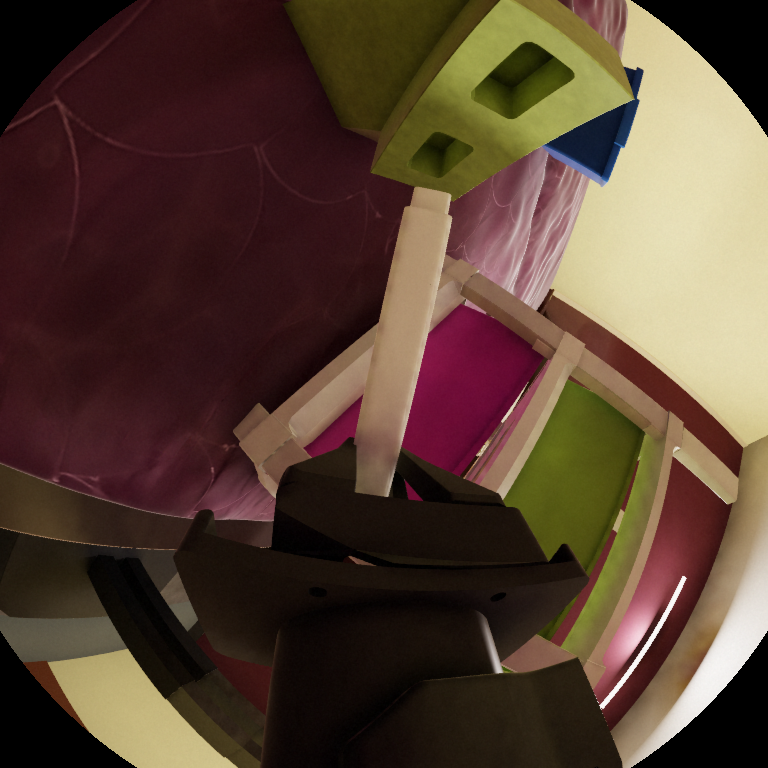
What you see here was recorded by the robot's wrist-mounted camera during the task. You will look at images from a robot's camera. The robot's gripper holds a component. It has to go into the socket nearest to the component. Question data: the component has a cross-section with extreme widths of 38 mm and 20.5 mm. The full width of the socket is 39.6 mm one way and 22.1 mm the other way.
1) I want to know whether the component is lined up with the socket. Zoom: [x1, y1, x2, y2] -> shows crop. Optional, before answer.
[220, 110, 670, 560]
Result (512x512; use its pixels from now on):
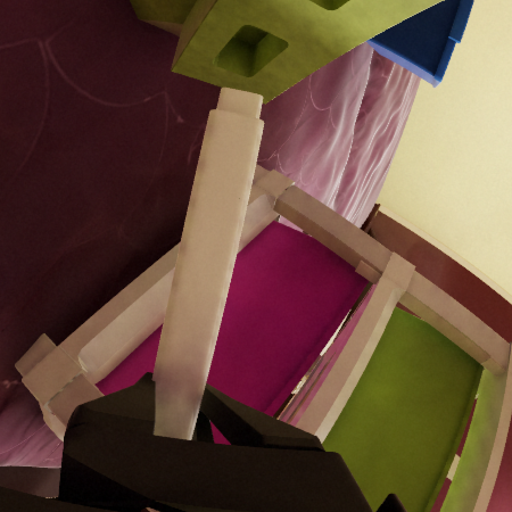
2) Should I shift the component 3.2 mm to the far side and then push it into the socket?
Not yet. Tilt the component's rear end 4° to the near side, pivoting on its leading end. Roll it 21° clockwise, as seen from its rear end. Then make that move, and slide it straight in.
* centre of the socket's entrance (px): (248,53)
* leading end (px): (239,107)
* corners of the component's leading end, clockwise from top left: (221,86), (263,95), (254,125), (219,118)
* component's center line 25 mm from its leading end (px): (228,161)
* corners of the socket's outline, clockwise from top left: (245,22), (292,43), (250,78), (209,63)
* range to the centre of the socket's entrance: 17.7 cm
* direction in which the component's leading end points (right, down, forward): [0.21, -0.96, -0.17]
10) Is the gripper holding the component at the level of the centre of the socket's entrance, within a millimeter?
no
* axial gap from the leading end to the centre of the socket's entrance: 32.2 mm
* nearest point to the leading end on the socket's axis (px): (238,110)
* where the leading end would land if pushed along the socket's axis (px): (249,49)
